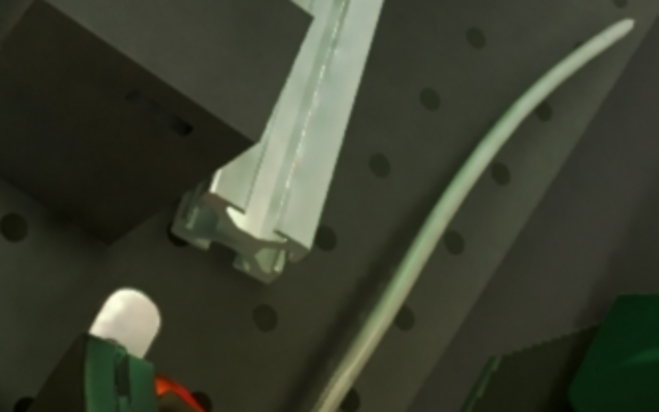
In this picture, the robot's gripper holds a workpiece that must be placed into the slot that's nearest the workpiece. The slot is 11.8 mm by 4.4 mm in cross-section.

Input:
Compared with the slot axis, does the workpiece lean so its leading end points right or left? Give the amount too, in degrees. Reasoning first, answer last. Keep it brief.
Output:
Leading end at x=143, y=294
10 mm back along its center line: x=111, y=350
If it were straight, that would be at x=117, y=350
The difference has a component of 5.4 px left
At about 6.77 px/mm, that's 5.4 / 6.77 = 0.8 mm
Its back end leans asin(0.8 / 10) = 5° that way, so its leading end points right
Final answer: 5° right
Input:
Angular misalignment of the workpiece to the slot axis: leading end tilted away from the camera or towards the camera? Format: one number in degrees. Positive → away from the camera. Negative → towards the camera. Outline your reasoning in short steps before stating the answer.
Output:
If it were straight, the workpiece would be seen about 65° from end-on
It's seen about 74° from end-on
Its back end leans 74 - 65 = 9° away from the camera, so its leading end points towards the camera
Final answer: -9
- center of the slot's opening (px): x=159, y=113
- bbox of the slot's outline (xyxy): [123, 87, 195, 137]
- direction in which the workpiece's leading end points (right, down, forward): [0.47, -0.83, 0.30]
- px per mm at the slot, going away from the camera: 3.4
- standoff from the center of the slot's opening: 30.3 mm
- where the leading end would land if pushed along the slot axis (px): x=214, y=139
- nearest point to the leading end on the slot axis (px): x=84, y=266
